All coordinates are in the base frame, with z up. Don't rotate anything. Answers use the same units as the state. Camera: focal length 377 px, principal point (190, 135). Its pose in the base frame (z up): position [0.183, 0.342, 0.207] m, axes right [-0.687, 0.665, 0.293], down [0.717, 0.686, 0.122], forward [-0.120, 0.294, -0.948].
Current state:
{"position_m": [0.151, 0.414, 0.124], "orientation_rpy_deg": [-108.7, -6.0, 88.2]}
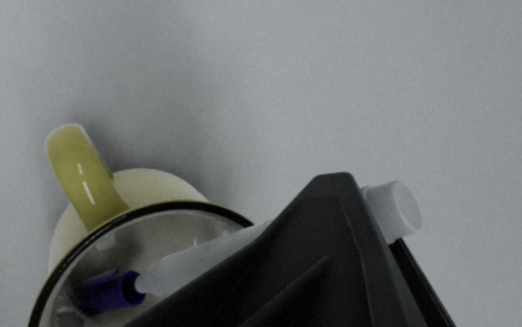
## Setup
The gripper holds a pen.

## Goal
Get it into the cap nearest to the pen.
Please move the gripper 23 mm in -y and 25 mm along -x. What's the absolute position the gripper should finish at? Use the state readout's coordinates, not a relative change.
[0.126, 0.391, 0.124]

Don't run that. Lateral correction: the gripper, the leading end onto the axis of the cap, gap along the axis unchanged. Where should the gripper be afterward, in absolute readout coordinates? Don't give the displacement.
[0.149, 0.418, 0.122]

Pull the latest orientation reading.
[-108.7, -6.0, 88.2]
